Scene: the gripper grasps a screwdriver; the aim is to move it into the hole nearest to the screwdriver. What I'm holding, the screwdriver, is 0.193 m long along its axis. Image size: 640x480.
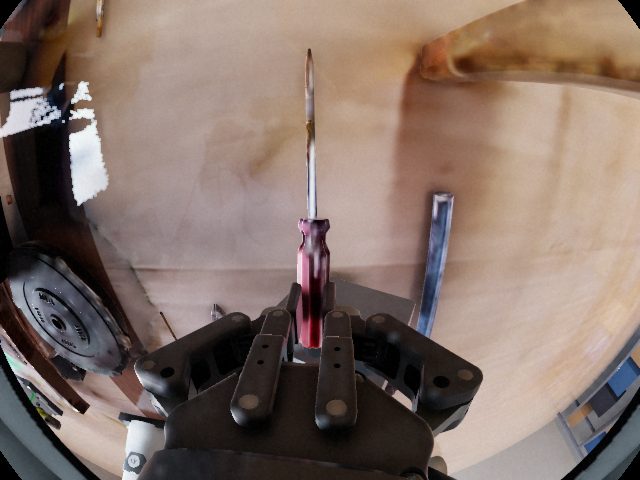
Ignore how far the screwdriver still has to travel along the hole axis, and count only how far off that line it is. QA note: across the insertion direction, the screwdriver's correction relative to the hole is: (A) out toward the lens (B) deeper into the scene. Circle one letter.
B

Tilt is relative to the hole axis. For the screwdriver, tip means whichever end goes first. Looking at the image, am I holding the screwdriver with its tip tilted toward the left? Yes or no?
Yes

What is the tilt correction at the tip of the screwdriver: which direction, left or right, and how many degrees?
Right, 3°

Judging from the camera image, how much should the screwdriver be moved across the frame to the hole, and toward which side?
3.4 mm toward the right

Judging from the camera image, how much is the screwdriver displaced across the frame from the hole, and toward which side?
3.4 mm toward the left

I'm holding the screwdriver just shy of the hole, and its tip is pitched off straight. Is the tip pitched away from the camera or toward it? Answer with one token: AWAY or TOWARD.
TOWARD

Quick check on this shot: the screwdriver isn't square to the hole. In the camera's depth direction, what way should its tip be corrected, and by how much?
Away from the camera, 19°

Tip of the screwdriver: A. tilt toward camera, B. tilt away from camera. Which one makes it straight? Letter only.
B
